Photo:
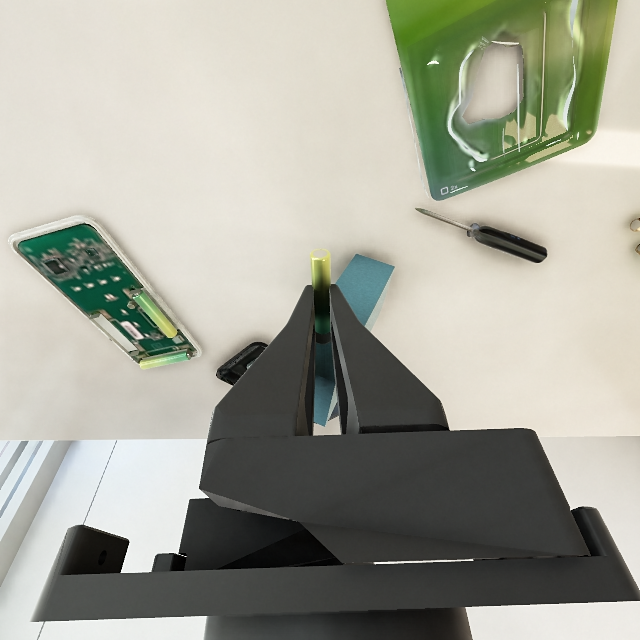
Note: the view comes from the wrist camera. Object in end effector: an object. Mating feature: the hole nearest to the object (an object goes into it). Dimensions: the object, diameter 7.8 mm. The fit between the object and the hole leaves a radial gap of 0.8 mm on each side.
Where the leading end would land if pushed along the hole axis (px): (322, 332)
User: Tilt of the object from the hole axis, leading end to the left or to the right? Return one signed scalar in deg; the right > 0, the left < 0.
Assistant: 7.9
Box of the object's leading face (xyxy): [314, 324, 331, 336]
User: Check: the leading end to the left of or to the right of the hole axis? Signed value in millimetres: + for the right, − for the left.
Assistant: 0
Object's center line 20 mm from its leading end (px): (321, 296)
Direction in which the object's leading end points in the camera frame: [0.03, 0.72, 0.70]
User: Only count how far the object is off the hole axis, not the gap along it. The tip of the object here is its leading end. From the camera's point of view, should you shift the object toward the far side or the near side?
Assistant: The near side
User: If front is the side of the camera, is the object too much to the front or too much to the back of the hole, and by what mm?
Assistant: Too much to the back, 2 mm.
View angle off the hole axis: 42.6 deg
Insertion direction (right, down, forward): [-0.11, 0.70, 0.70]
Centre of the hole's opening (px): (321, 335)
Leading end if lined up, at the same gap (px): (322, 333)
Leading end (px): (322, 329)
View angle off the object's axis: 44.1 deg
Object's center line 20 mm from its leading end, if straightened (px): (328, 297)
